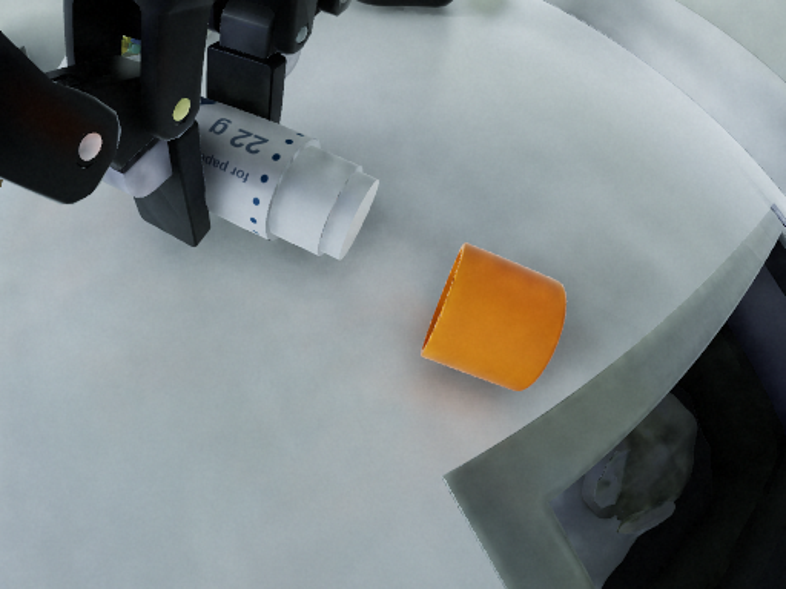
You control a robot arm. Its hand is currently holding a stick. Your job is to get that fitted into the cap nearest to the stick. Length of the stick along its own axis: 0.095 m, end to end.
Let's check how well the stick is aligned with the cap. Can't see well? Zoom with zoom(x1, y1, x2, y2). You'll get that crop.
zoom(120, 0, 570, 450)
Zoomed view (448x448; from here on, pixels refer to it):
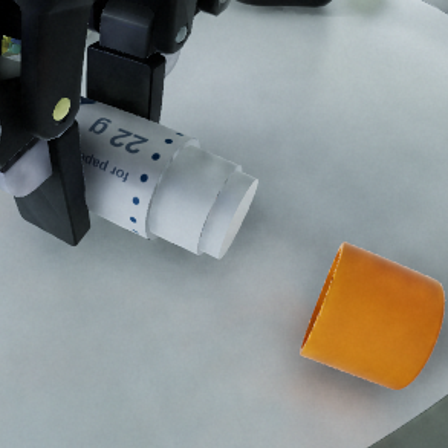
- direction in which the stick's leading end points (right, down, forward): [0.90, 0.43, 0.05]
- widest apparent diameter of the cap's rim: 109 px
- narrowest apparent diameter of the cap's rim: 6 px
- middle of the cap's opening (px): [321, 297]

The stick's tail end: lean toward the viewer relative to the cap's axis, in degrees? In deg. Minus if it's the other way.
7

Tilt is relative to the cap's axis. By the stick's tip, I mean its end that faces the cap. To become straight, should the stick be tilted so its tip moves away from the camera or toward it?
It should be tilted so its tip moves toward the camera.
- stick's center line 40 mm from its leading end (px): [102, 158]
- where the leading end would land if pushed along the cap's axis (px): [336, 256]

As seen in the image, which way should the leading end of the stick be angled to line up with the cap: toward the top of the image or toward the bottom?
top

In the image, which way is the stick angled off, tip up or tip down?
Tip down
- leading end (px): [238, 219]
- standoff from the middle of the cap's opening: 25 mm

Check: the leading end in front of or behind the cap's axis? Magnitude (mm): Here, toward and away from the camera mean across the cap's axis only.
Can't tell exactly from this view: probably between 11 mm in front and 8 mm behind. I'd look again from closer, or from another side.
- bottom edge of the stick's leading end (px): [219, 259]
